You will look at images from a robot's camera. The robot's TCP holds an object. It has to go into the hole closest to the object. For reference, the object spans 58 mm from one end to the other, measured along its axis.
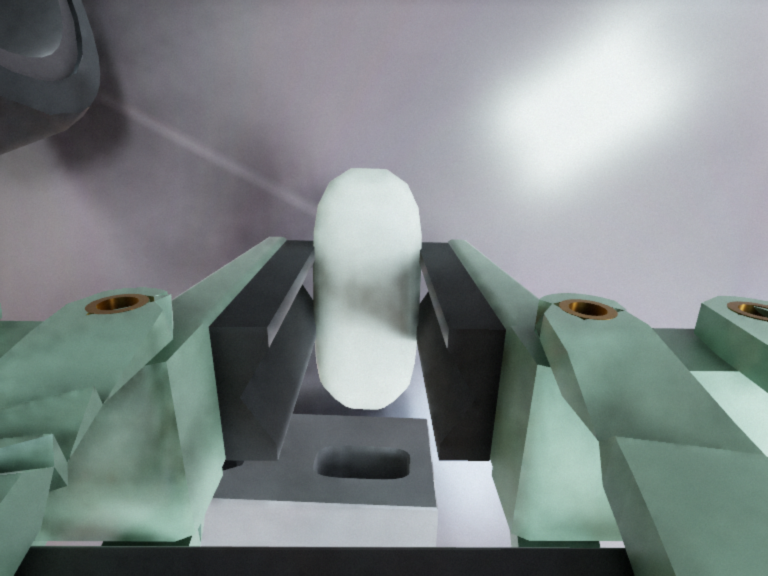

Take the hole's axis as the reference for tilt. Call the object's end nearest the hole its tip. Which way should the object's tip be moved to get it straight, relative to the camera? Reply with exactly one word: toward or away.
away

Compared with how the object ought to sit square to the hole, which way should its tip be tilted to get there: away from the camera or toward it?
Away from the camera

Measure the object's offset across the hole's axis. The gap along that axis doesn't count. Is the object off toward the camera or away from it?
toward

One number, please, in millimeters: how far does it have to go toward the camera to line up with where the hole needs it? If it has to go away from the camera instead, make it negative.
-2 mm
